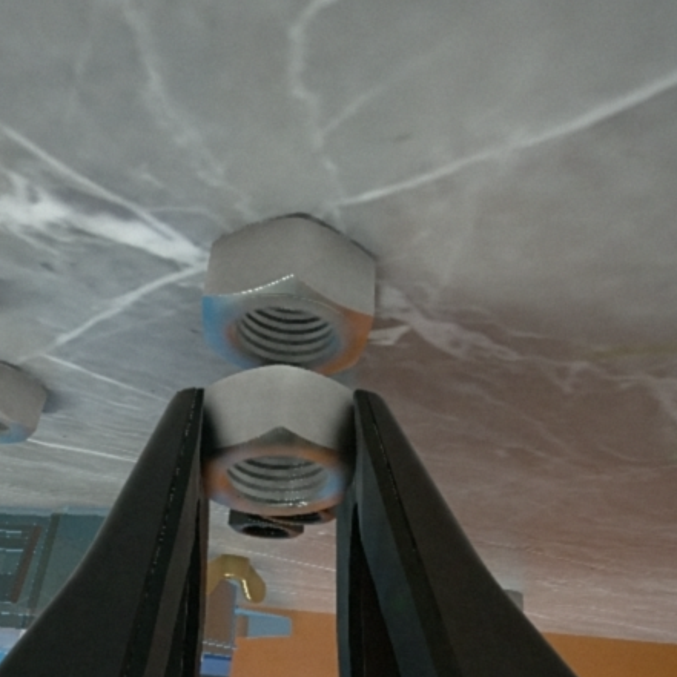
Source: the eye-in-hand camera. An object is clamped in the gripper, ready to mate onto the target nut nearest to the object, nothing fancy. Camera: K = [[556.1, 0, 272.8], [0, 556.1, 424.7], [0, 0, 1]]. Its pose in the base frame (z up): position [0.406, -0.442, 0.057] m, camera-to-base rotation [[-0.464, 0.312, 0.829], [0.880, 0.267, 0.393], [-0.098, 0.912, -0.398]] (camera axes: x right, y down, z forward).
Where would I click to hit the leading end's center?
(277, 412)
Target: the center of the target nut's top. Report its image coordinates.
(283, 341)
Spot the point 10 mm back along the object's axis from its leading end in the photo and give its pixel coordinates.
(277, 470)
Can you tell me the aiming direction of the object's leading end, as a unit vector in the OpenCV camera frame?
[0.01, -0.84, 0.54]
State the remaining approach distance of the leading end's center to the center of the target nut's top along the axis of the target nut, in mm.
8 mm
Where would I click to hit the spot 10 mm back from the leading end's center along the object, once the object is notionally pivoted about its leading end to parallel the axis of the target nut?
(270, 474)
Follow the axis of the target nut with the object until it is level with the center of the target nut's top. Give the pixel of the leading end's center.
(282, 368)
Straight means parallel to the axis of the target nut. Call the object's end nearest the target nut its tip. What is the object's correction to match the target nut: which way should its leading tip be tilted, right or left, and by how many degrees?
Right, 5 degrees
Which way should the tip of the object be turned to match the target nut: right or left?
Right
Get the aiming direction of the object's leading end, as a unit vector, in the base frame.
[0.18, -0.01, -0.98]
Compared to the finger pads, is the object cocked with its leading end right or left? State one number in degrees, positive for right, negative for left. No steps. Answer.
0
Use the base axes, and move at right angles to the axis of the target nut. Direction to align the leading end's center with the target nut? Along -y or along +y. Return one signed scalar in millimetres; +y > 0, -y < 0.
-4
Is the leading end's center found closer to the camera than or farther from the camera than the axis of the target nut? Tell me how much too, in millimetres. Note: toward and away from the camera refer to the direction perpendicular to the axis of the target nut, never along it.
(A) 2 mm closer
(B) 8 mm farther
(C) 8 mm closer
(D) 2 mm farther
B
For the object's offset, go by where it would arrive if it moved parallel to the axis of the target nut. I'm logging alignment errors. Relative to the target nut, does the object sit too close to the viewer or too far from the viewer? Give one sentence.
It sits too far from the viewer.
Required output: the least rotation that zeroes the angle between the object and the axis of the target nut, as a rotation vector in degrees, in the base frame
[0, 10, 0]
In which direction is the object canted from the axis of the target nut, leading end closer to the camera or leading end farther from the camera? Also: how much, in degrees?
9° farther
